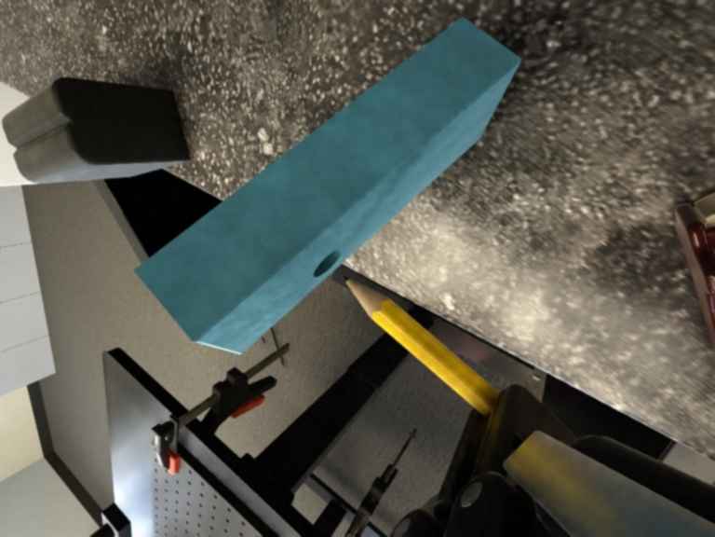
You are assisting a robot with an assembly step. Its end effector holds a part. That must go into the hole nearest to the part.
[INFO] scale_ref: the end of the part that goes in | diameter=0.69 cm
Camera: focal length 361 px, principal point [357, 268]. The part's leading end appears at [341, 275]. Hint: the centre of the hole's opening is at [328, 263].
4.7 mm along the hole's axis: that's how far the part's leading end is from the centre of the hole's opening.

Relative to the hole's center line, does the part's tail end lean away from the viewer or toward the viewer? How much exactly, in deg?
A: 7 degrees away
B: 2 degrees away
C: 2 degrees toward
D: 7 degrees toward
A
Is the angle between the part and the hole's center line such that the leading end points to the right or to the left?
left
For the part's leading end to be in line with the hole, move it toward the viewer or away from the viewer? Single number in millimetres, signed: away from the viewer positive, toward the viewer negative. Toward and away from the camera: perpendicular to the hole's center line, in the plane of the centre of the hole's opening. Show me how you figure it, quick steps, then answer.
Leading end at [341, 275], hole at [328, 263]
Gap along the axis ≈ 4.7 mm
Pushed straight in, it lands at [330, 264]
Its miss has a component of 2.6 px away from the viewer
Scale that way ≈ 0.94 px/mm
Offset = 2.6 / 0.94 = 2.8 mm
=> -2.8
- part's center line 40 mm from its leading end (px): [450, 368]
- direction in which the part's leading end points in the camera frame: [-0.76, -0.65, 0.08]
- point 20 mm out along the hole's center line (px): [378, 313]
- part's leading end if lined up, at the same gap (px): [339, 274]
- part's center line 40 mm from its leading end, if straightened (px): [446, 380]
